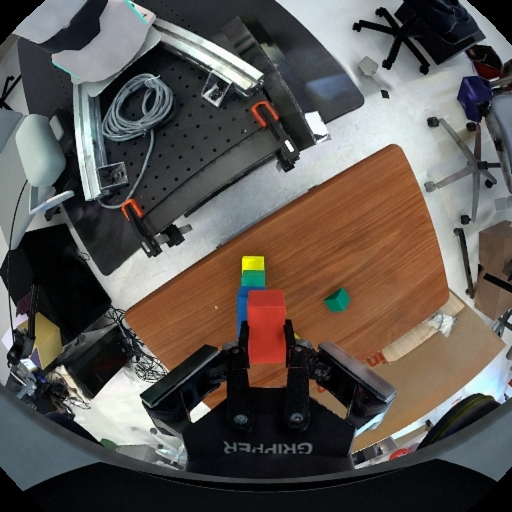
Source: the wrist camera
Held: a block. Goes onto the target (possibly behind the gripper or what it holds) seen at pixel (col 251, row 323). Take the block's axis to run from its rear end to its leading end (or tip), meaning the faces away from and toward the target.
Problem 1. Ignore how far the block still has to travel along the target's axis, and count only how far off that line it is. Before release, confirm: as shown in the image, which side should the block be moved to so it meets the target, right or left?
Left
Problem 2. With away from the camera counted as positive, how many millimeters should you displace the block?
18 mm
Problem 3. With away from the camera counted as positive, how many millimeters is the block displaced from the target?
-18 mm
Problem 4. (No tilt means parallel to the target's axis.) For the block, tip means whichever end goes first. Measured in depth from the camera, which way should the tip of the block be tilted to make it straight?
Away from the camera
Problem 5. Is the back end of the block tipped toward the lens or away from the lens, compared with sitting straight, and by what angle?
Away from the lens, 3°
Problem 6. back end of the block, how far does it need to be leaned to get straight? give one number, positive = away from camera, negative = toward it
-3°
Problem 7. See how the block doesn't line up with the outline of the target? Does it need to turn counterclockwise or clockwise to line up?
clockwise
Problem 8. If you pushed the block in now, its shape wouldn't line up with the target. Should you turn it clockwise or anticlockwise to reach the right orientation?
Turn it clockwise.
